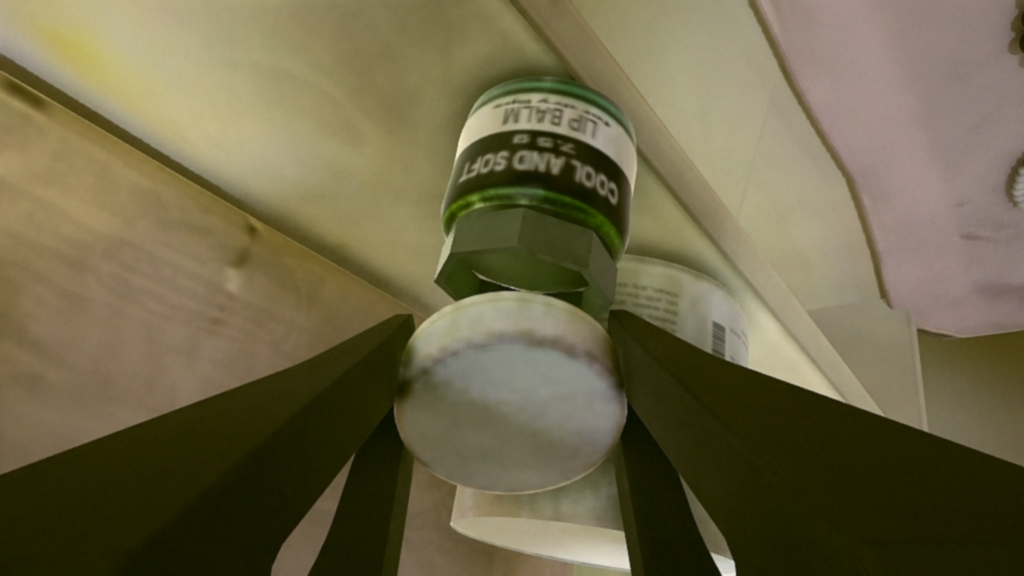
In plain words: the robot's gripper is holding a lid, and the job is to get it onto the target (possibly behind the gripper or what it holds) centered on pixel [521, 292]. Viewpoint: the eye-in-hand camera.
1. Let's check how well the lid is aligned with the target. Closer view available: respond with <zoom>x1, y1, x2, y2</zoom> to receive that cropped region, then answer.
<zoom>260, 120, 620, 480</zoom>
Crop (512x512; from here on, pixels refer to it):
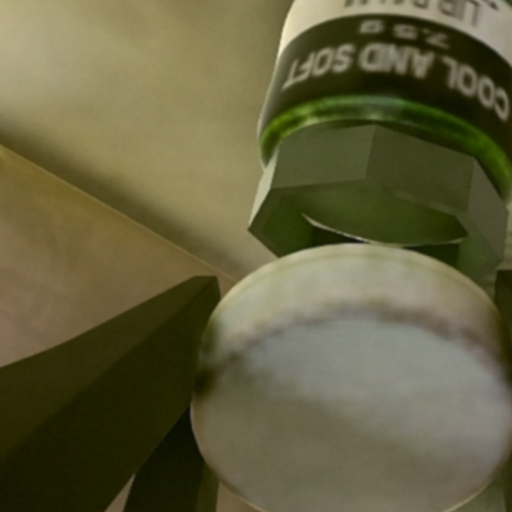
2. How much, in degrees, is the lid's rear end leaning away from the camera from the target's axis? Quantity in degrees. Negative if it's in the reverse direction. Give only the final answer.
-27
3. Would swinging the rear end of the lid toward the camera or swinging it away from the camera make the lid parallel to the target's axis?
Away
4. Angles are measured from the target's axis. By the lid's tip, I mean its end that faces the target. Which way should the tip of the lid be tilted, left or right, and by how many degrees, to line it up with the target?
Right, 7 degrees
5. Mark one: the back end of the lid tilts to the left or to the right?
right
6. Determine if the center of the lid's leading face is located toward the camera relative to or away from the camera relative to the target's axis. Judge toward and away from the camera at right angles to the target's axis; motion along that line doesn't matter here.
Away
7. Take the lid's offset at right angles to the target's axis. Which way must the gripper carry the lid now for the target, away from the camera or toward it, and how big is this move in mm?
Toward the camera, 4 mm.
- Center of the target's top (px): x=372, y=245
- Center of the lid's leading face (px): x=356, y=367
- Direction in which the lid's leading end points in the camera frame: [0.00, -0.60, 0.80]
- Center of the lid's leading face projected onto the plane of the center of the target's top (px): x=375, y=261
